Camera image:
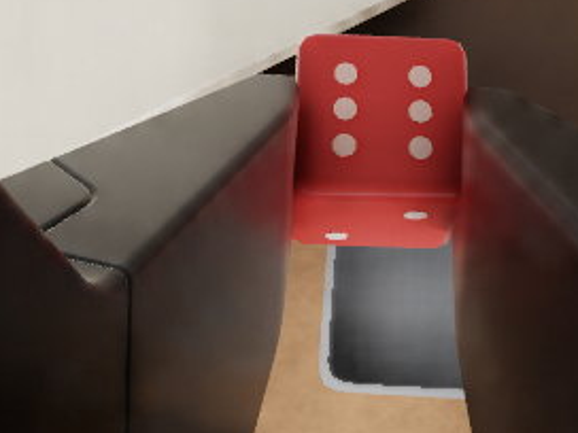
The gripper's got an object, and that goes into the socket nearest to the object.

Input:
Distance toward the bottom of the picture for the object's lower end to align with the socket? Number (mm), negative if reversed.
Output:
+9.4
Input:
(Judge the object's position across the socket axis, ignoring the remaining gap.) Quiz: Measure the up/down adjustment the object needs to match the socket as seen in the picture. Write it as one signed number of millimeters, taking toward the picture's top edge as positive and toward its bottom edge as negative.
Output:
-9.4 mm
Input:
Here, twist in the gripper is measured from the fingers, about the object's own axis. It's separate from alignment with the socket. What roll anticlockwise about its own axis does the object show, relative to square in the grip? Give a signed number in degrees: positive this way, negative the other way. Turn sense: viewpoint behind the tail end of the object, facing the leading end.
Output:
+2
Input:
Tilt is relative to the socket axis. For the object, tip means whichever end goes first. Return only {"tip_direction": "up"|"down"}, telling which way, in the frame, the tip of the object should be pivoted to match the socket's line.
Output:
{"tip_direction": "up"}
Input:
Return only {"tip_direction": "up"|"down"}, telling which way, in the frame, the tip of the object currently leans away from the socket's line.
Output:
{"tip_direction": "down"}
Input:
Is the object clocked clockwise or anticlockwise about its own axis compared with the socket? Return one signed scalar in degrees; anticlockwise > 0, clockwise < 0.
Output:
+2
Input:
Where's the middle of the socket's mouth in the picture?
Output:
[411, 300]
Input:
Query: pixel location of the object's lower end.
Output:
[369, 171]
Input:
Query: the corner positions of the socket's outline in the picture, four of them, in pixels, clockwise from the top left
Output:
[337, 212], [492, 223], [488, 392], [326, 381]
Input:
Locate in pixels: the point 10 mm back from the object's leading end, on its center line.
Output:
[378, 129]
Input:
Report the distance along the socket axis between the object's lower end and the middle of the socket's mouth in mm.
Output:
Can't tell exactly when looking along the axis: about 15 to 30 mm. A side view would settle it.
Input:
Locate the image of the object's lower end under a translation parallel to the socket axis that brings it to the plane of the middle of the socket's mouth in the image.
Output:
[355, 207]
